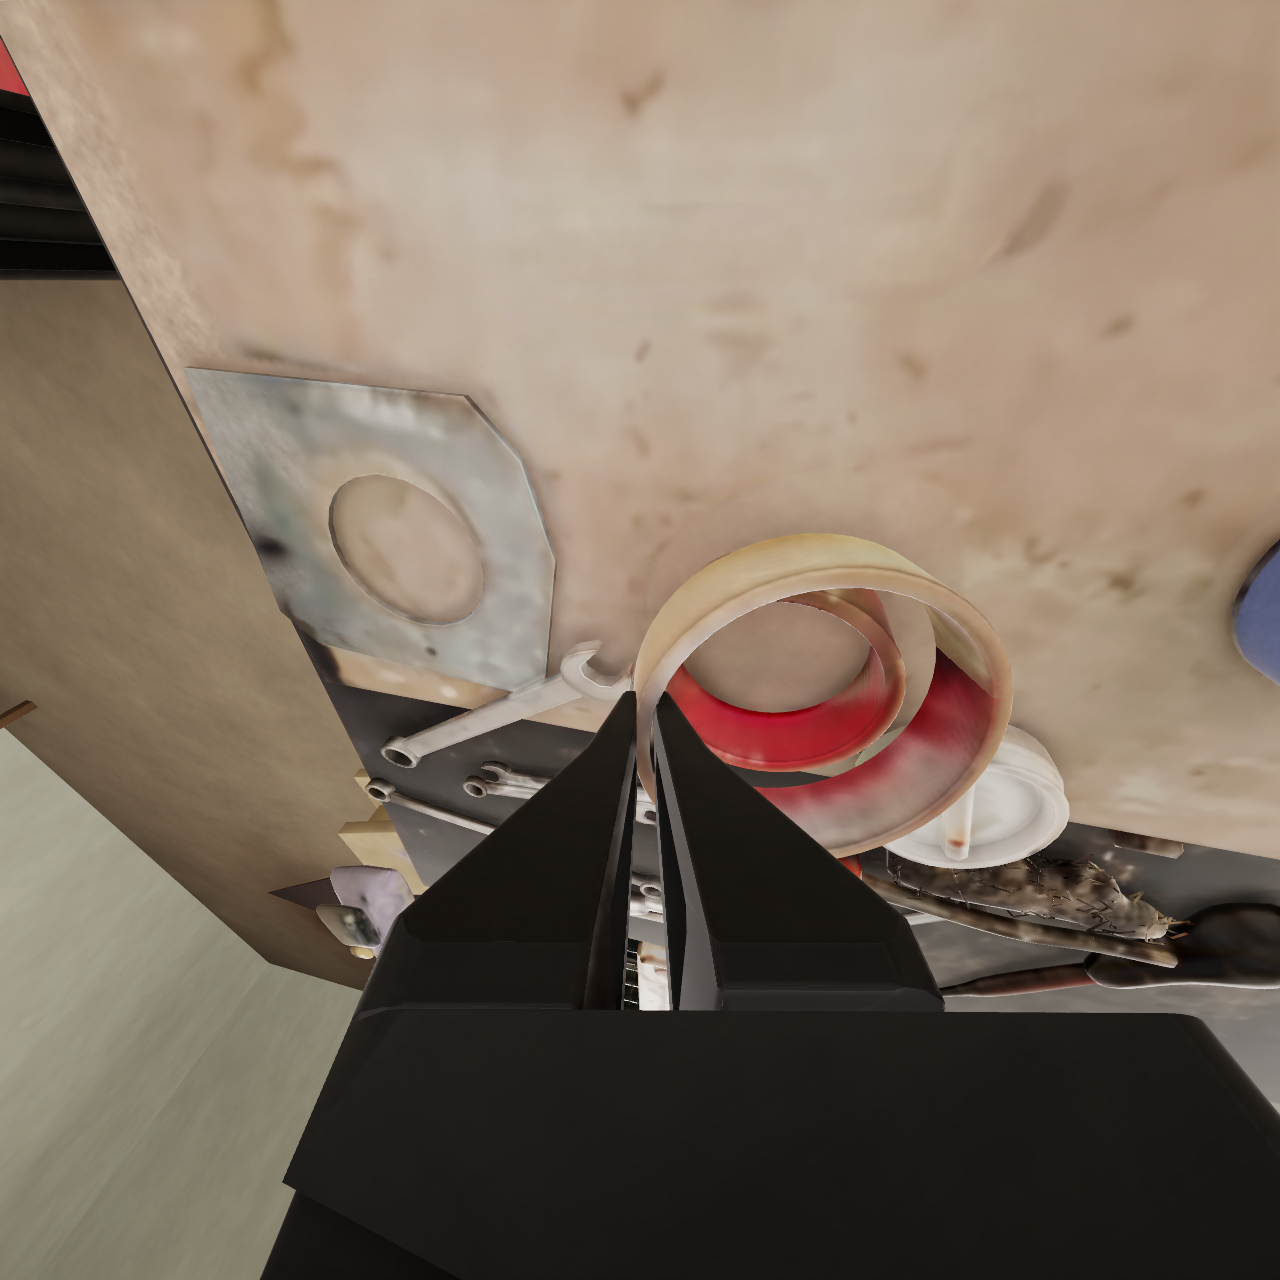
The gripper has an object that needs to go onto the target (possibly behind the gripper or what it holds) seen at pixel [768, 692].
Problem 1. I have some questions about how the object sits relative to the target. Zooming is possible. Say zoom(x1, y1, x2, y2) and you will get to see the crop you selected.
zoom(550, 410, 1090, 950)
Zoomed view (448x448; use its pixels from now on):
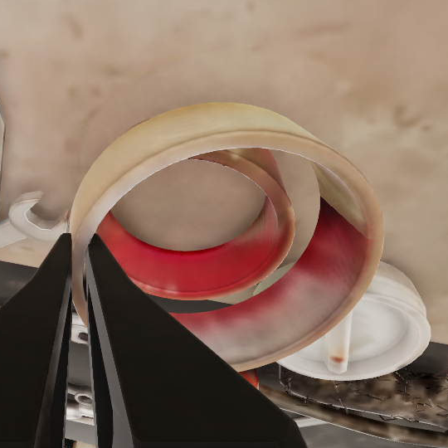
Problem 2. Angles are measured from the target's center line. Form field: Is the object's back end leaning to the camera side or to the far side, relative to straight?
The back end leans 6° to the camera side.
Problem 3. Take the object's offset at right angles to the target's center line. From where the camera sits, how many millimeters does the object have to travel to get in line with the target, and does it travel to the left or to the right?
5.8 mm, to the left
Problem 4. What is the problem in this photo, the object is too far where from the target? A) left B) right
B
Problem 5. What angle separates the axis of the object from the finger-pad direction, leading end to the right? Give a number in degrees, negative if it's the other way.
0
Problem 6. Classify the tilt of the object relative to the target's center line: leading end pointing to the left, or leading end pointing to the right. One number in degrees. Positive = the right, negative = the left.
-13
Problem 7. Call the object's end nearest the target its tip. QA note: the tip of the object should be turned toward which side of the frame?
Right
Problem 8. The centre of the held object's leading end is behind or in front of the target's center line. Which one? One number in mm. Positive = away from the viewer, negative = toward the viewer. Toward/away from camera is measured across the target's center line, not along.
-17.2
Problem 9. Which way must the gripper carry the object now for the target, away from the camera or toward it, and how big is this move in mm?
Away from the camera, 17.2 mm.
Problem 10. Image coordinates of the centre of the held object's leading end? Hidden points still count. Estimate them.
(198, 228)
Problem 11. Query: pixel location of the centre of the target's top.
(181, 234)
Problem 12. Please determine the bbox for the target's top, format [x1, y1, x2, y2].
[82, 147, 295, 300]
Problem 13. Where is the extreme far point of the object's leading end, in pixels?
(202, 320)
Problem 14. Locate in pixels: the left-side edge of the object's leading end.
(71, 244)
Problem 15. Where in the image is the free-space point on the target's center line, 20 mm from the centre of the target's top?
(181, 273)
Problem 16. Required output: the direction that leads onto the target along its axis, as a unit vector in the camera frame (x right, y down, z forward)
[0.21, -0.59, 0.78]
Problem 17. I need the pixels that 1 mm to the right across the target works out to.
2.7
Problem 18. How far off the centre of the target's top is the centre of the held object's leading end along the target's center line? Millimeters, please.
16.2 mm
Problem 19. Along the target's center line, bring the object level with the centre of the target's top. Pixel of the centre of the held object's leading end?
(197, 198)
